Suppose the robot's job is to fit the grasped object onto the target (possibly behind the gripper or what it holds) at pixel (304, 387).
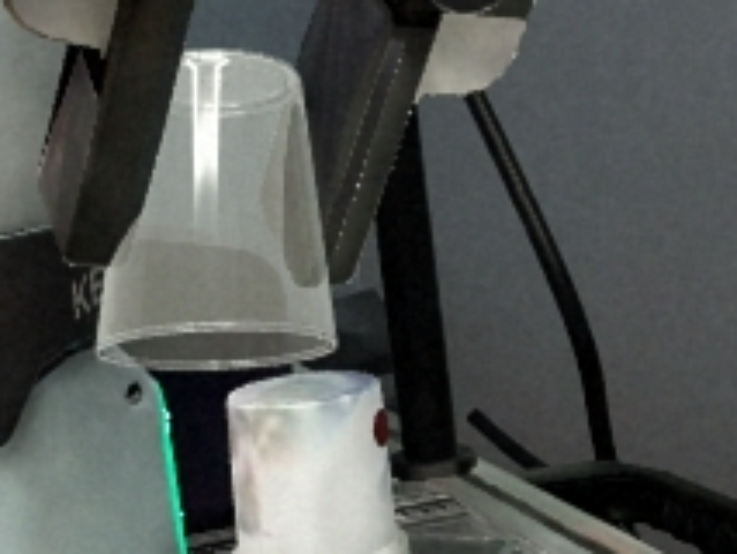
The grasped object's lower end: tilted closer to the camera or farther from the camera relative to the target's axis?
closer
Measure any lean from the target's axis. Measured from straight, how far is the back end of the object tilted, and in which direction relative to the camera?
19°, away from the camera
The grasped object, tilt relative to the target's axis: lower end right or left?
left
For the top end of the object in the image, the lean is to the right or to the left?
right
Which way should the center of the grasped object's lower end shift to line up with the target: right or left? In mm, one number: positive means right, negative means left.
9.3
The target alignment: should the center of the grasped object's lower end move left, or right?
right
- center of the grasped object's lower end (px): (217, 351)
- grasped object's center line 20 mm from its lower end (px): (216, 182)
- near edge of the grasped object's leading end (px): (215, 330)
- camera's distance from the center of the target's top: 16.5 cm
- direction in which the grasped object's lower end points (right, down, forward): [0.06, 0.95, -0.31]
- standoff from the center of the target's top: 4.6 mm
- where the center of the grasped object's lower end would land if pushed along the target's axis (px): (221, 392)
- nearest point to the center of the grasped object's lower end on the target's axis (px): (300, 346)
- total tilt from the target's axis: 19°
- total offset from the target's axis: 9.6 mm
